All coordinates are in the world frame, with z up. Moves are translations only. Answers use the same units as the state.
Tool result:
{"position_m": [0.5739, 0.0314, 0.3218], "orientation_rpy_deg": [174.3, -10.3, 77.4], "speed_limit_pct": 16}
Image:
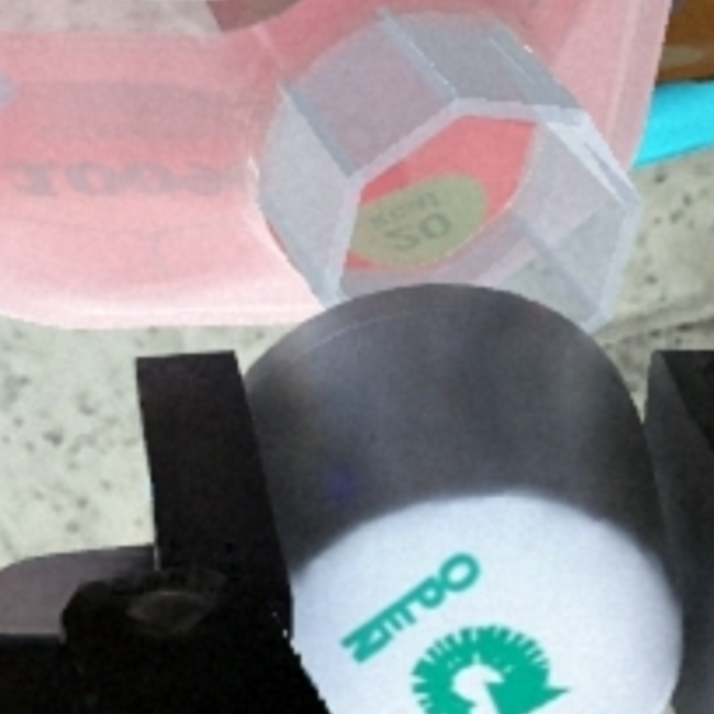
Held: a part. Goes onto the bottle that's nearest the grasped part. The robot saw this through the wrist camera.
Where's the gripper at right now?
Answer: [0.5739, 0.0314, 0.3218]

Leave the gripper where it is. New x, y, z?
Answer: [0.5739, 0.0314, 0.3218]

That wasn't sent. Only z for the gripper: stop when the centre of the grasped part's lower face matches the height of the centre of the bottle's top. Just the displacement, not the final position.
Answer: [0.0000, 0.0000, -0.0164]

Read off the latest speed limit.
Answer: 16%
